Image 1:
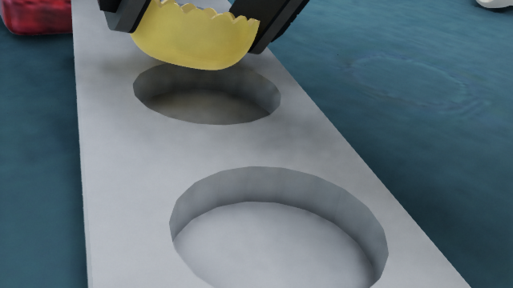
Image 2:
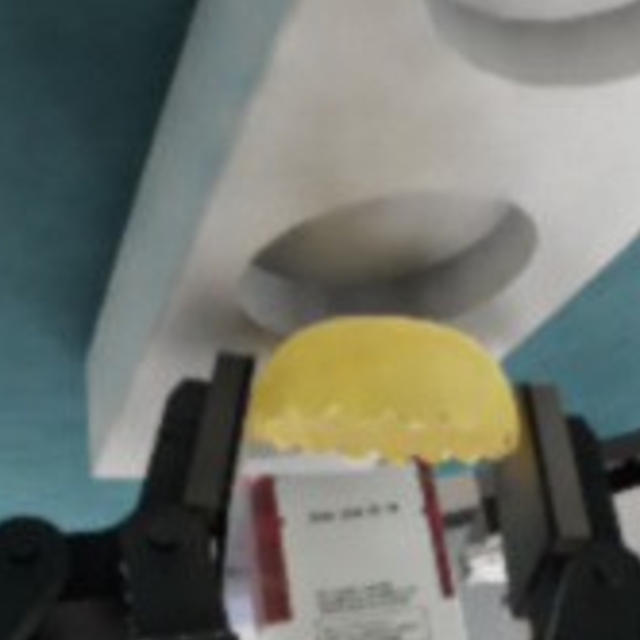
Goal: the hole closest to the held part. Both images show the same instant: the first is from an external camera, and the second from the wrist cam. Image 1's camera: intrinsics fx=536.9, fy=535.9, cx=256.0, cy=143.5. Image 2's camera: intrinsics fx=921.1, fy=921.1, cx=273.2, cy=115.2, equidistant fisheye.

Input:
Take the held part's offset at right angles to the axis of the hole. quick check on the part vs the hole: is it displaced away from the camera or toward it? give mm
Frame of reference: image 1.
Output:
away from the camera, 13.8 mm

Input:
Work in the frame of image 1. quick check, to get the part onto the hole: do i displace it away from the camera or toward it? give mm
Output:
toward the camera, 13.8 mm

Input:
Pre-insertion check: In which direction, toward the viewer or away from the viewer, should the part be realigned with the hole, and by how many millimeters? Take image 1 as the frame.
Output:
Toward the viewer, 13.8 mm

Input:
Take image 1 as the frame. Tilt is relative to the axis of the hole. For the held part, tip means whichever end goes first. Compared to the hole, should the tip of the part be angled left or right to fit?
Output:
Right.

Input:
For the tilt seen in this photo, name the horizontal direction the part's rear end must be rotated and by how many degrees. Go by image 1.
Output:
Left, 7°

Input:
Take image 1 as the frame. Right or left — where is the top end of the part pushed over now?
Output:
It is pushed over to the right.

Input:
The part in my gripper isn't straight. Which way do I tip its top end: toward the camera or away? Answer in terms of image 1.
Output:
Toward the camera.

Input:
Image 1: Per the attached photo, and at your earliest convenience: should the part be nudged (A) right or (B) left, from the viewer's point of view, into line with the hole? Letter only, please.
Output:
A

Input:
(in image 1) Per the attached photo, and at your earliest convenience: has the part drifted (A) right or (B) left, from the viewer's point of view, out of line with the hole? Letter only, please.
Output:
B

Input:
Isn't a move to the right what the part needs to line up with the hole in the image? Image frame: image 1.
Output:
Yes
